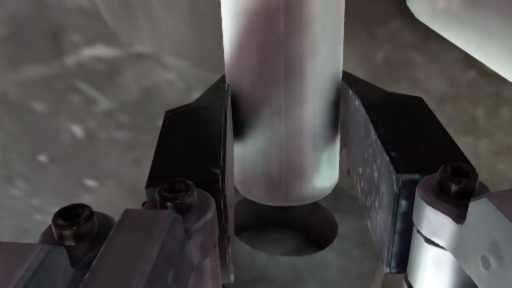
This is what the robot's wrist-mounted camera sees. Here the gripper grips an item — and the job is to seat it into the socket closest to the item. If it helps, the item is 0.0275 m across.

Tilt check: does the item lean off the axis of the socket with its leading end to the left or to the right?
Right

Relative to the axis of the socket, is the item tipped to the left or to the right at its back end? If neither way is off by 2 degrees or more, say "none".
Left

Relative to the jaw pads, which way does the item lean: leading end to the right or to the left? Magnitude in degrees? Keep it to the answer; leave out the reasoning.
1 degree left

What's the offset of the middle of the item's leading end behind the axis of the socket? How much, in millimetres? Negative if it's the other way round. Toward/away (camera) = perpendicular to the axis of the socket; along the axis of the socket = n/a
+6.4

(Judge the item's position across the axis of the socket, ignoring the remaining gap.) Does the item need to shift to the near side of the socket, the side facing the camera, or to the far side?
near

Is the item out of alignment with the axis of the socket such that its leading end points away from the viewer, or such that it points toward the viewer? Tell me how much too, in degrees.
1 degree toward

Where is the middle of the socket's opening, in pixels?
[282, 220]

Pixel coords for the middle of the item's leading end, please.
[285, 179]

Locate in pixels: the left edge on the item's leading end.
[232, 178]

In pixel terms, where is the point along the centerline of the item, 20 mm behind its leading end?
[284, 108]

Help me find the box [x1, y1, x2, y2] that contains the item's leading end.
[232, 156, 338, 208]

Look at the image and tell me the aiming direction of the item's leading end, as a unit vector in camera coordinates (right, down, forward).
[0.04, 0.91, 0.42]

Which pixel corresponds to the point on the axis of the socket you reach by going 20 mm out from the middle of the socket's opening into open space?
[291, 151]

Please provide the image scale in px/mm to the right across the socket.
3.9

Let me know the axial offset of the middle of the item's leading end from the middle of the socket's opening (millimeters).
8.5

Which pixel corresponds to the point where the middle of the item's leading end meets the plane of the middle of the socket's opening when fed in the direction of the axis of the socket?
[281, 207]

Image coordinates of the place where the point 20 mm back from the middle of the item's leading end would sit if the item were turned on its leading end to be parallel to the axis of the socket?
[293, 108]
